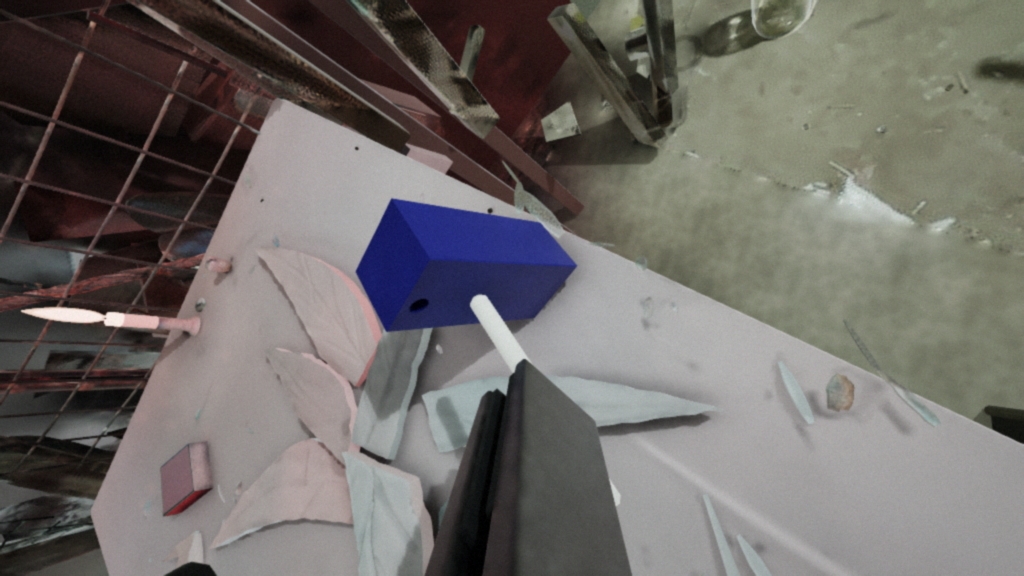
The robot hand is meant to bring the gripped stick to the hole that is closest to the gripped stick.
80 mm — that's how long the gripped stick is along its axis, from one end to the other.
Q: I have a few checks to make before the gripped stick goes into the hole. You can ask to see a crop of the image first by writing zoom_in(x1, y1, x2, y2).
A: zoom_in(390, 230, 540, 380)
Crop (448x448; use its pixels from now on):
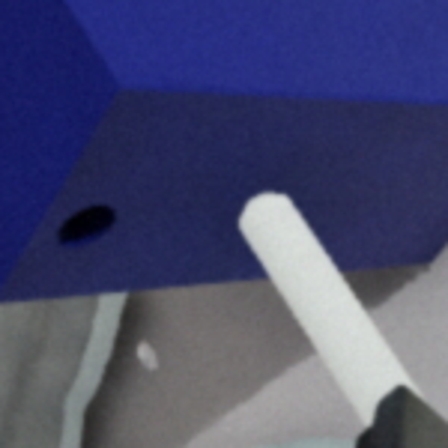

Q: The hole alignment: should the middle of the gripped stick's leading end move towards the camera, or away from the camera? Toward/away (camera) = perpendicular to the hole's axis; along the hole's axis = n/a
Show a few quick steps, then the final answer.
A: Leading end at (258, 204), hole at (87, 226)
Gap along the axis ≈ 11.5 mm
Pushed straight in, it lands at (214, 138)
Its miss has a component of 9.3 px towards the camera
Scale that way ≈ 4.31 px/mm
Offset = 9.3 / 4.31 = 2.2 mm
So: Away

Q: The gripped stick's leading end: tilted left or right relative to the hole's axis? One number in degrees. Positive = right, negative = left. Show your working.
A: Leading end at (258, 204)
20 mm back along its center line: (341, 331)
If it were straight, that would be at (343, 331)
The difference has a component of 1.6 px left
At about 8.74 px/mm, that's 1.6 / 8.74 = 0.2 mm
Its rear end leans asin(0.2 / 20) = 1° that way, so its leading end points right
So: 1
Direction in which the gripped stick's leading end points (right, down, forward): [-0.51, -0.72, 0.47]
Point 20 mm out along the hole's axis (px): (158, 350)
